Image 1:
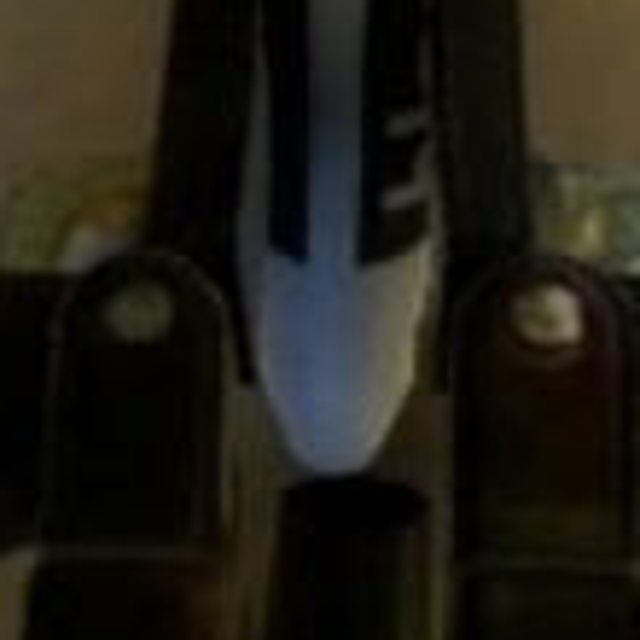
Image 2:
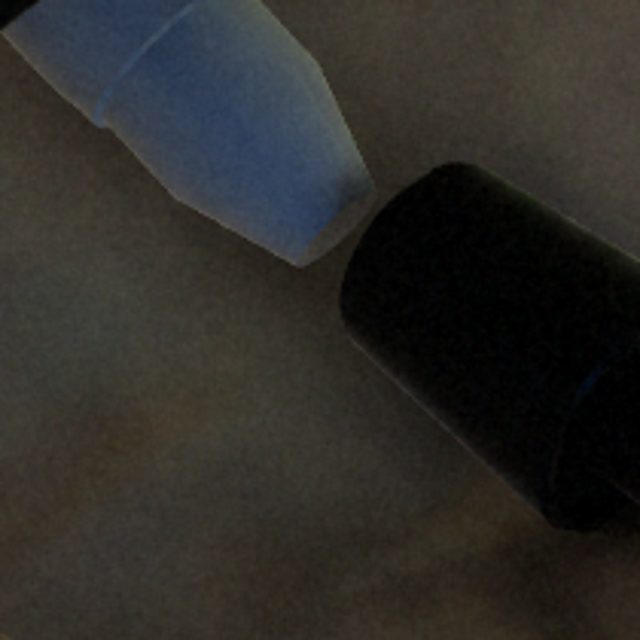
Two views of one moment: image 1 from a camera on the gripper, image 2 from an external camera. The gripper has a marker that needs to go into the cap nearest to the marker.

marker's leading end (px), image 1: (334,445)
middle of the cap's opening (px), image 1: (355,502)
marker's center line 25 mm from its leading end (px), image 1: (340,245)
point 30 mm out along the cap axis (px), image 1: (371,215)
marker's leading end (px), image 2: (337,229)
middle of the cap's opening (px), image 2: (416,253)
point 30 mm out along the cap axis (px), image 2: (141,46)
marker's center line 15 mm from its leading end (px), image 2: (201,82)
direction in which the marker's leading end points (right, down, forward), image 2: [0.67, 0.73, -0.13]
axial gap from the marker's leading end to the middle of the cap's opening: 6.0 mm
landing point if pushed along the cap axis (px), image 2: (393,271)
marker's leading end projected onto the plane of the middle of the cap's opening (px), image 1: (331,500)

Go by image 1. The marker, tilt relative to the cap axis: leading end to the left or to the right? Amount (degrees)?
right, 1 degree

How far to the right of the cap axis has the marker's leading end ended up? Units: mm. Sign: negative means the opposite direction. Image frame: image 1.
-2.3

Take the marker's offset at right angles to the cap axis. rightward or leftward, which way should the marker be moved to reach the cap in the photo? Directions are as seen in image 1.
rightward

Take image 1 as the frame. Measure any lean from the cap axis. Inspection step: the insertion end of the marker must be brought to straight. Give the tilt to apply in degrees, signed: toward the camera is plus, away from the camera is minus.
22°

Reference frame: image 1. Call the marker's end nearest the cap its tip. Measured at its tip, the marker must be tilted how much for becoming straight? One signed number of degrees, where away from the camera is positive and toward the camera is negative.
-22°
